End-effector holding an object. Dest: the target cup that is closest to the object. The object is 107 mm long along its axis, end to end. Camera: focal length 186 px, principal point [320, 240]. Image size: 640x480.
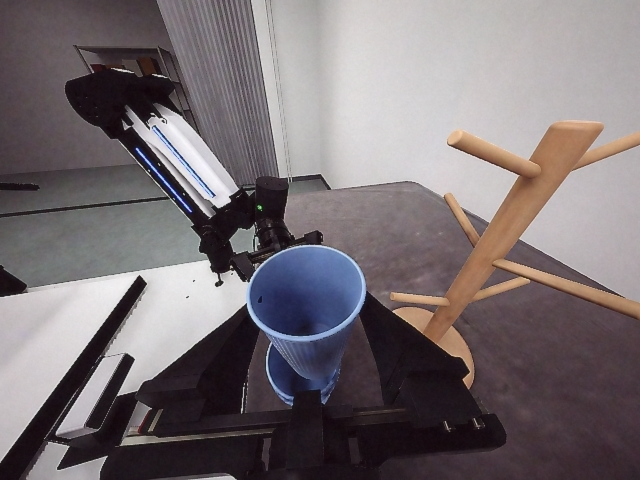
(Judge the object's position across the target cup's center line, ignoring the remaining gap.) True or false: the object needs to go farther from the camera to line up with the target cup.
True
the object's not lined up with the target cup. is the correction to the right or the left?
to the left
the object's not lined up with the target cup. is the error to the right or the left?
to the right
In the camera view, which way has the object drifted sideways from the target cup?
To the right
